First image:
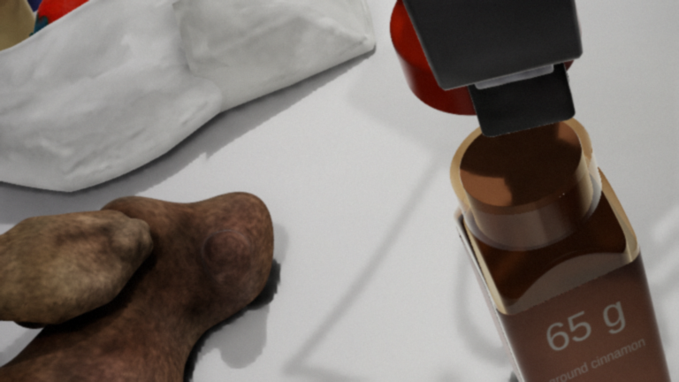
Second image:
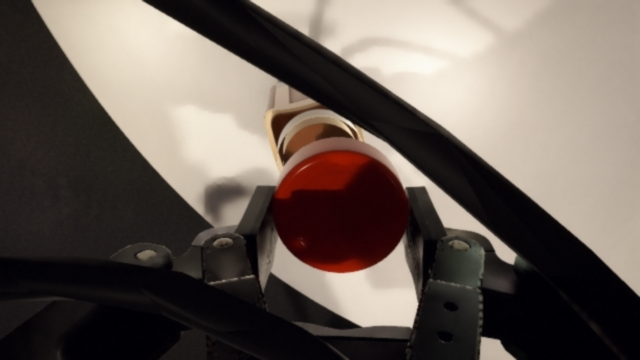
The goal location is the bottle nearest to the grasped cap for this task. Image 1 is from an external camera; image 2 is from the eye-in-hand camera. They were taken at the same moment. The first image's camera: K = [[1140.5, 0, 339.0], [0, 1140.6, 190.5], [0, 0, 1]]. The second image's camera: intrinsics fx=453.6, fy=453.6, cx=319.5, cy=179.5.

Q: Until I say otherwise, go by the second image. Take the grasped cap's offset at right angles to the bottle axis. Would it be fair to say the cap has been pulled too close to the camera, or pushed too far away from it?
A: pushed
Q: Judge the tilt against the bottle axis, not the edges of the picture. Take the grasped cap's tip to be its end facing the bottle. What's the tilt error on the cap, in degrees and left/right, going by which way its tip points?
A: 5° right
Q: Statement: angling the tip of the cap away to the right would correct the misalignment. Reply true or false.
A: false
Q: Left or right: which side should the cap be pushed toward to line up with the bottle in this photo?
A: left
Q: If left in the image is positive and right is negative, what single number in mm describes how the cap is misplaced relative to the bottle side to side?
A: -3 mm
